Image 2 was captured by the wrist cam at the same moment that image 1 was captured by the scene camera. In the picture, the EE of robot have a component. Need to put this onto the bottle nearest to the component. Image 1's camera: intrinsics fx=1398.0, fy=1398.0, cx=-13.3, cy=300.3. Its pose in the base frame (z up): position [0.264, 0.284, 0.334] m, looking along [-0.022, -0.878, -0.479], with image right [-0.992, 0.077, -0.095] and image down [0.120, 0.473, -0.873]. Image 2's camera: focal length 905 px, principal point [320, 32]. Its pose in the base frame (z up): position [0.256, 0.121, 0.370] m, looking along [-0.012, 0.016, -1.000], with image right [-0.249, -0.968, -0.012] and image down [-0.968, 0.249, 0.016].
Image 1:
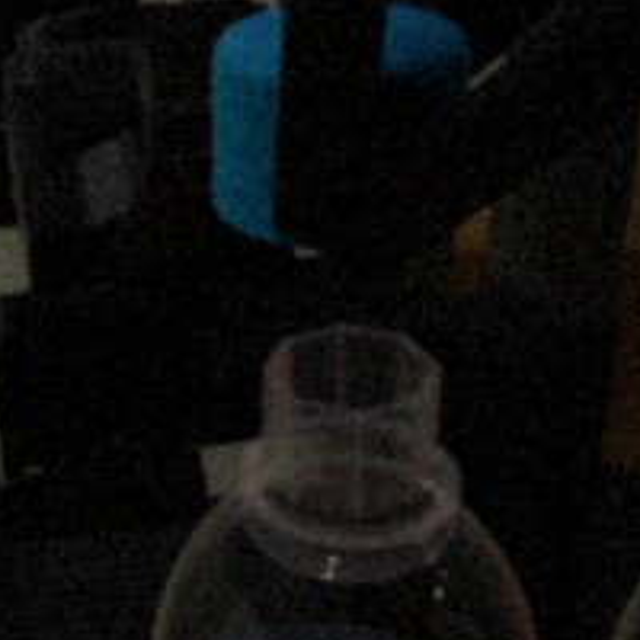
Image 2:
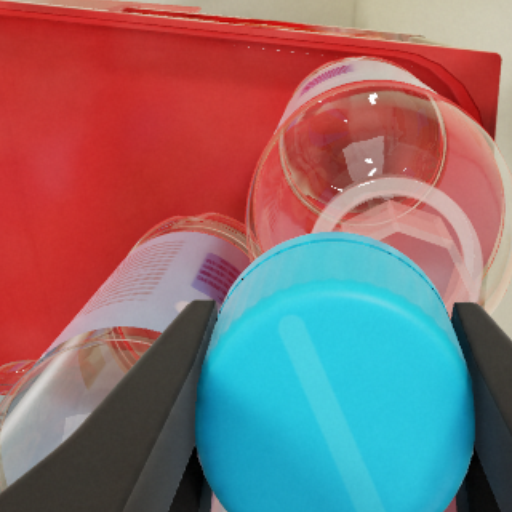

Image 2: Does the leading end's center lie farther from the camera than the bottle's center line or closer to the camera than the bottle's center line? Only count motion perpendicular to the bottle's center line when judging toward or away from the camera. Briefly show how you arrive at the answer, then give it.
Image 2: leading end at [333, 352], bottle at [401, 298]
Image 1: leading end at [335, 195], bottle at [351, 368]
Let g be the gap along the axis, d the offset away from image 2's camera, and s the offset to the right in image 2
s ≈ -10.3 mm
In image 2 it looks 4.1 mm out along the axis: 0.31 g + 0.95 d + 0.11 s = 4.1
In image 1 it looks 21.1 mm out along the axis: 0.85 g + 0.1 d + 0.52 s = 21.1
Solving: g = 31.7 mm, d = -4.8 mm
Final answer: Closer
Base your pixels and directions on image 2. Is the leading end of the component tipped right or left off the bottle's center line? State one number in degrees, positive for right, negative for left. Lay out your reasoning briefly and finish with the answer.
Leading end at [333, 352]
20 mm back along its center line: [334, 426]
If it were straight, that would be at [333, 425]
The difference has a component of 1.2 px right
At about 9.97 px/mm, that's 1.2 / 9.97 = 0.1 mm
Its tail end leans asin(0.1 / 20) = 0° that way
Final answer: 0
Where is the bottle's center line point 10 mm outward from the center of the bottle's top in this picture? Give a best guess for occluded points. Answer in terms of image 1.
[353, 305]
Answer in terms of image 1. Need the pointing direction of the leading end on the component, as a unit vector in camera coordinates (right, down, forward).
[0.09, 0.88, 0.47]
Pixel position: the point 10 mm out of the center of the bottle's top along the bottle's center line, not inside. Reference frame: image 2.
[407, 320]
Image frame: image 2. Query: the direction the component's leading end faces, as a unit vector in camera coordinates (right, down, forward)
[0.01, -0.02, 1.00]
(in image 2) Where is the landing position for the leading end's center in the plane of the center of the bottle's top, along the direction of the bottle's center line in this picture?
[332, 277]
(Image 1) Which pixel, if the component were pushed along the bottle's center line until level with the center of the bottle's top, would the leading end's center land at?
[329, 411]
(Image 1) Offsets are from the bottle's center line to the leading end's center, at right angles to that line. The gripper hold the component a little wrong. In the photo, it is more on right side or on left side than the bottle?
Left side
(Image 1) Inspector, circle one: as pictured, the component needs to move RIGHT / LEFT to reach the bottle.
Right
